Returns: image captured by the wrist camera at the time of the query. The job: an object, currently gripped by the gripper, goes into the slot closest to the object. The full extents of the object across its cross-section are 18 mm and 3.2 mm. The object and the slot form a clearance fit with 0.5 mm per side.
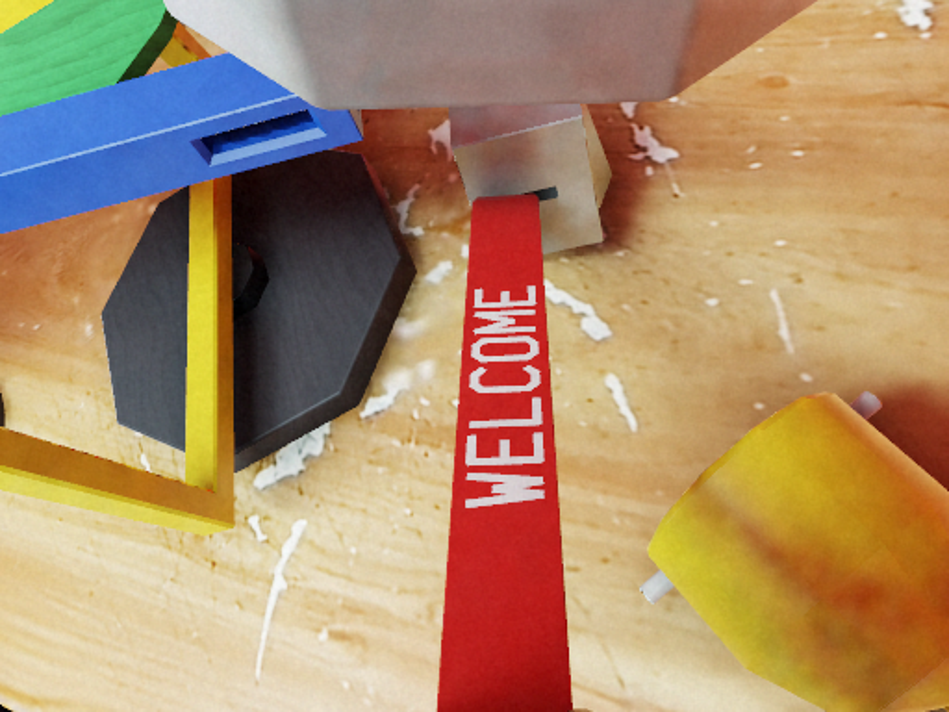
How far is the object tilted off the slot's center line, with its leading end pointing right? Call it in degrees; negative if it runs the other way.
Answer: 3
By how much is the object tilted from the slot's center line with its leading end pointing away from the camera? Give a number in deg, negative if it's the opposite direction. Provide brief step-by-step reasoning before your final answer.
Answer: If it were straight, the object would be seen about 40° from end-on
It's seen about 28° from end-on
Its tail end leans 40 - 28 = 12° towards the camera, so its leading end points away from the camera
Answer: 12
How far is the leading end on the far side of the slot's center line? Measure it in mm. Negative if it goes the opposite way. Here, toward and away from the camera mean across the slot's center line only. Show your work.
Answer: Leading end at (505, 197), slot at (523, 199)
Gap along the axis ≈ 0.6 mm
Pushed straight in, it lands at (505, 196)
Its miss has a component of 5.9 px towards the camera
Scale that way ≈ 2.82 px/mm
Offset = 5.9 / 2.82 = 2.1 mm
Answer: -2.1
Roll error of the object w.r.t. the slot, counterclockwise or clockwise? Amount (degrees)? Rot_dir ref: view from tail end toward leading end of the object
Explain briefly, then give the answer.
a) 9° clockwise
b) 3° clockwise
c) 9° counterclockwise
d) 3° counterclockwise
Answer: Across its leading end, its midline runs from (475, 199) to (536, 195)
Matched to the slot, that would run from (475, 203) to (535, 191)
So it's rolled about 9° clockwise
Answer: a
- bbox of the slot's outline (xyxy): [489, 185, 558, 212]
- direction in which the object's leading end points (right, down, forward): [0.03, -0.64, 0.77]
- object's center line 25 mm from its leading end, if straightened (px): (513, 261)
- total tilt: 13°
